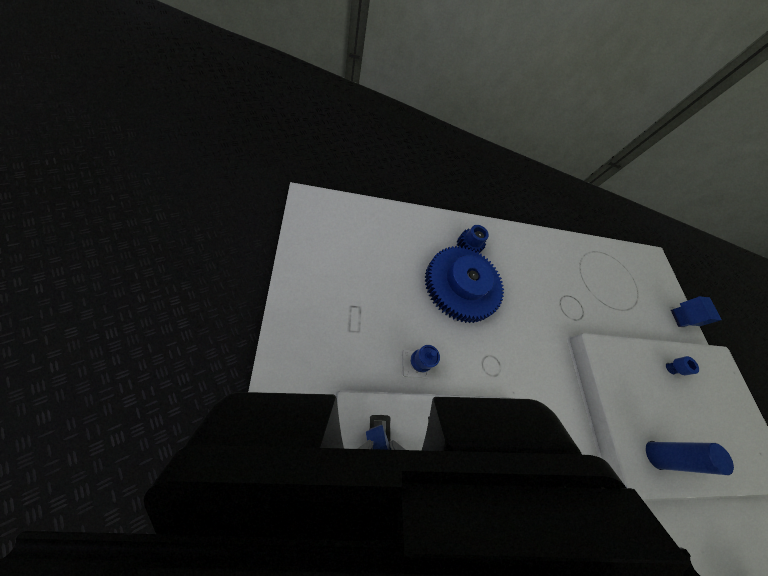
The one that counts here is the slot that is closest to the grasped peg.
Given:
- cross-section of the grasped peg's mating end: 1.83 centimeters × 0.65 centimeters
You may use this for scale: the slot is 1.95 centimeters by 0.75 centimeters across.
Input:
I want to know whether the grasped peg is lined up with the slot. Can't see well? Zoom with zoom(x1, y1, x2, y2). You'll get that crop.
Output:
zoom(340, 380, 440, 480)
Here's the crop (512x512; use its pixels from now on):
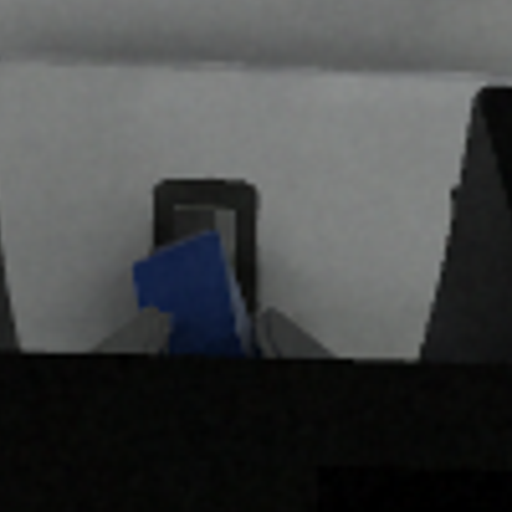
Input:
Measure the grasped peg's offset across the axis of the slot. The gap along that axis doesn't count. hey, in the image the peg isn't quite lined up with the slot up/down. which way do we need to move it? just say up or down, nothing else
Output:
up
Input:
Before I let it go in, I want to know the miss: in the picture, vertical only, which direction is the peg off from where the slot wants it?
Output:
Down
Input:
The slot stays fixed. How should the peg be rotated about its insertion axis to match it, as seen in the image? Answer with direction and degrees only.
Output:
clockwise 23 degrees
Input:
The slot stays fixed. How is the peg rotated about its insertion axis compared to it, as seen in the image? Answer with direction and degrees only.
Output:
counterclockwise 23 degrees
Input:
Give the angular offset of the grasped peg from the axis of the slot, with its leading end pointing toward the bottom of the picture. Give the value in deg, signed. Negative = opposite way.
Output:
-14
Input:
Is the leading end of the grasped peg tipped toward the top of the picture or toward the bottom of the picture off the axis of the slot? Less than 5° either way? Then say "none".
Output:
Up
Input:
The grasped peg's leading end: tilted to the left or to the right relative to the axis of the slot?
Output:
Right
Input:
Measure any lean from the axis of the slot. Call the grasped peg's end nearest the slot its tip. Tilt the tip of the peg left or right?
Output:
Left
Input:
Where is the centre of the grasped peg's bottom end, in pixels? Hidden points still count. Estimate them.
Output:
(211, 323)
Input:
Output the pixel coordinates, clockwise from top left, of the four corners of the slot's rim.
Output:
(173, 202), (238, 204), (237, 401), (168, 401)
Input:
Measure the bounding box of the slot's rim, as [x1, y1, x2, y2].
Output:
[168, 202, 238, 401]
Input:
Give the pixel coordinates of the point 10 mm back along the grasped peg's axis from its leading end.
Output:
(211, 351)
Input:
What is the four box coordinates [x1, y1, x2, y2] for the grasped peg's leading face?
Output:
[154, 226, 269, 423]
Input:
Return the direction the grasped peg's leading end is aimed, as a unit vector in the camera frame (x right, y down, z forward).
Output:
[-0.01, 0.22, 0.98]
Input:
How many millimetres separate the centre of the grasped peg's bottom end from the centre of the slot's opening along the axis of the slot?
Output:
Can't tell exactly from nearly end-on: probably 0 to 20 mm. A side view would help.
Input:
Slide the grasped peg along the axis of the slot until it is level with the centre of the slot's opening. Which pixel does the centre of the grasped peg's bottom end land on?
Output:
(204, 322)
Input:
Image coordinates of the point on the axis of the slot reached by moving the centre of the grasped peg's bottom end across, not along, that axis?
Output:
(211, 300)
